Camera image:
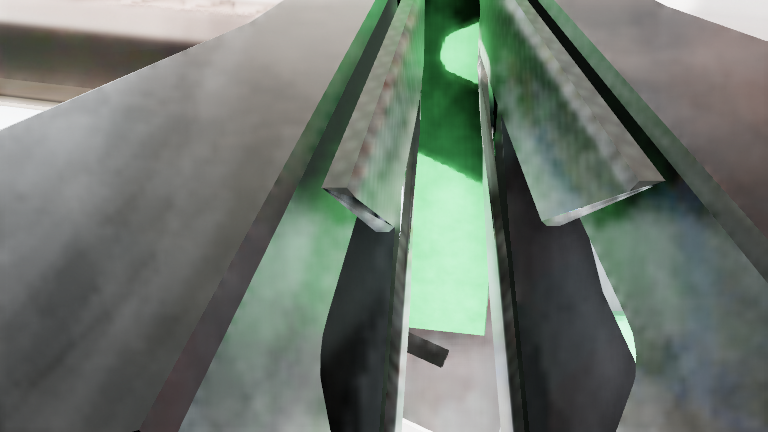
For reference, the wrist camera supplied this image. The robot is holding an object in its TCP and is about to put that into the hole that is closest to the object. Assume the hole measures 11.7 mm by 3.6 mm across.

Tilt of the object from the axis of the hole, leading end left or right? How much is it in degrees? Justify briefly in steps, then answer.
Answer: Leading end at (447, 324)
30 mm back along its center line: (451, 161)
If it were straight, that would be at (509, 174)
The difference has a component of 58.4 px left
At about 8.66 px/mm, that's 58.4 / 8.66 = 6.7 mm
Its rear end leans asin(6.7 / 30) = 13° that way, so its leading end points right
Final answer: Right, 13 degrees
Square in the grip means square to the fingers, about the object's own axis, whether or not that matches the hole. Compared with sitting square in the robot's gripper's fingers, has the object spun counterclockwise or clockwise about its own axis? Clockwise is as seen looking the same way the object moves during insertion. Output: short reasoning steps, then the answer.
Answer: Across its leading end, its midline runs from (408, 320) to (485, 327)
Square in the fingers, that would run from (408, 323) to (485, 324)
So it's rolled about 6° clockwise
Final answer: Clockwise
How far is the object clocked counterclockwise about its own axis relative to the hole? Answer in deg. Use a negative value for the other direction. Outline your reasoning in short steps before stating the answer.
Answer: Across its leading end, its midline runs from (408, 320) to (485, 327)
Matched to the hole, that would run from (411, 313) to (484, 334)
So it's rolled about 13° counterclockwise
Final answer: +13
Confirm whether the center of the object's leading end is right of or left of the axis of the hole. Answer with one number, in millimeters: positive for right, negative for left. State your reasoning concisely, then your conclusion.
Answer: Leading end at (447, 324), hole at (410, 343)
Gap along the axis ≈ 9.6 mm
Pushed straight in, it lands at (431, 360)
Its miss has a component of 25.9 px right
Scale that way ≈ 6.59 px/mm
Offset = 25.9 / 6.59 = 3.9 mm
Final answer: +3.9
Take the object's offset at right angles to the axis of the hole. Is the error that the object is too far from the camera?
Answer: No
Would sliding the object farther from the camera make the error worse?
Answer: No
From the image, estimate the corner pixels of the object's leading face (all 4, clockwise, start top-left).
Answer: (410, 312), (486, 319), (484, 336), (407, 328)
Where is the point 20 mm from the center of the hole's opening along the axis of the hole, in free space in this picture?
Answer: (441, 260)
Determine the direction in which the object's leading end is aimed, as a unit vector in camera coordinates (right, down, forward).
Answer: [0.04, 0.73, 0.69]
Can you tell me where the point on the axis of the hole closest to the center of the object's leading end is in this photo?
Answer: (424, 306)
